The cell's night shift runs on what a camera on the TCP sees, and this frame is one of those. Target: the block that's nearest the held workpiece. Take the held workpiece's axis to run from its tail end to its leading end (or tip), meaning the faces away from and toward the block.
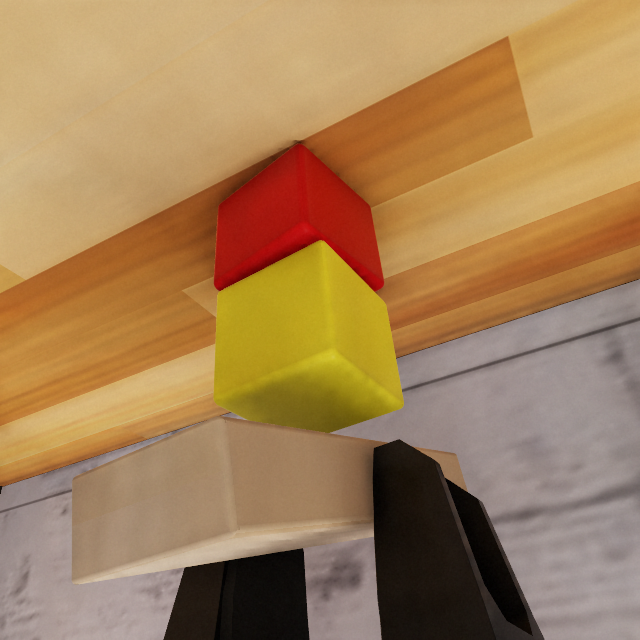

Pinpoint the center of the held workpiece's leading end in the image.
[316, 461]
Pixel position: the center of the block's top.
[312, 407]
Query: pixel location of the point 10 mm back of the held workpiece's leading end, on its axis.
[327, 512]
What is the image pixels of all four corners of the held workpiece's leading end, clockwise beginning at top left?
[68, 477], [219, 412], [456, 451], [359, 482]
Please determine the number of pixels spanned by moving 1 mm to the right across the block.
4.8
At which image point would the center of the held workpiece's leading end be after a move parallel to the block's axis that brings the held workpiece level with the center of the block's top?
[312, 411]
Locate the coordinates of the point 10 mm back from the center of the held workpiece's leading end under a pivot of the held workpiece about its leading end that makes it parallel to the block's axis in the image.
[320, 511]
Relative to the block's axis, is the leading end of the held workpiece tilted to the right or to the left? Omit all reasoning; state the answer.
Left
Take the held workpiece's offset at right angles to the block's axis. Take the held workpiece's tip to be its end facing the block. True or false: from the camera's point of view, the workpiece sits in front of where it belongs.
False
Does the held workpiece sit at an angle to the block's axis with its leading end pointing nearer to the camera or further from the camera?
Nearer
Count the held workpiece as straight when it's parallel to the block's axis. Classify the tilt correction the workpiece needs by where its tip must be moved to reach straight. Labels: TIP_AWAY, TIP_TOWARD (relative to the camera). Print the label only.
TIP_AWAY
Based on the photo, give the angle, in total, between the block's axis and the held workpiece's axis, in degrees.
13
